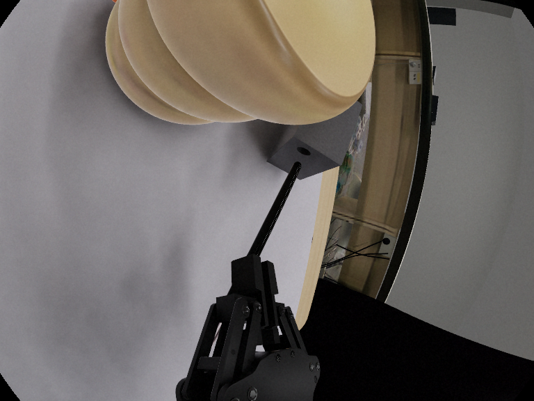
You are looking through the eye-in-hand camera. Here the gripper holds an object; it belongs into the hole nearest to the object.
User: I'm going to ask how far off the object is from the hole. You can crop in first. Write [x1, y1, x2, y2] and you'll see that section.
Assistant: [240, 120, 340, 220]
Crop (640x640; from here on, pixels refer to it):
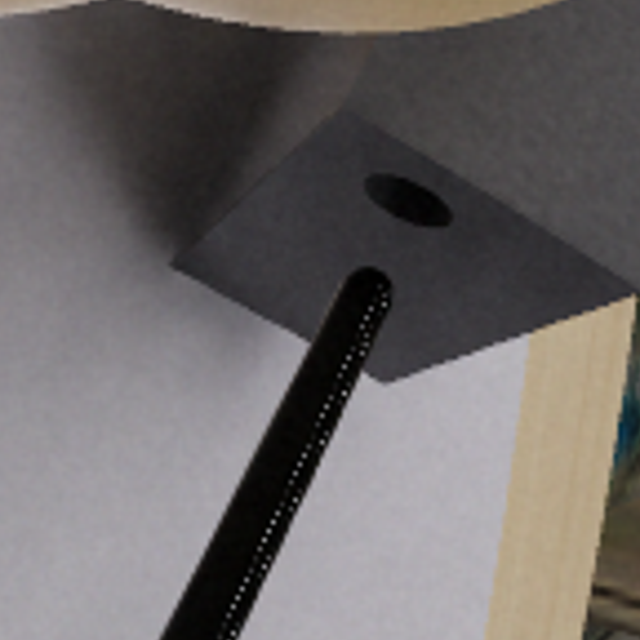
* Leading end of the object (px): [376, 272]
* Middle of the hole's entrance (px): [407, 201]
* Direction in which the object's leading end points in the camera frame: [0.43, -0.86, 0.27]
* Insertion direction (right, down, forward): [0.43, -0.89, 0.15]
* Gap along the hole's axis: 6 mm
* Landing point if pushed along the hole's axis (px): [398, 224]
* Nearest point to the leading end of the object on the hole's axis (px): [385, 251]
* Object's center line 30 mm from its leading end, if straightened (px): [256, 533]
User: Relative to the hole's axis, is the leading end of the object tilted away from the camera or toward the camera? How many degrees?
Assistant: Away, 8 deg
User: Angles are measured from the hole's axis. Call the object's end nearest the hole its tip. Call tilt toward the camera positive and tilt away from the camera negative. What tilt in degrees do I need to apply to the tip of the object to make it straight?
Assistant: +8°
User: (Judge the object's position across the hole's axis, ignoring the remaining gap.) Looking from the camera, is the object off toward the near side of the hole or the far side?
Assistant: Far side
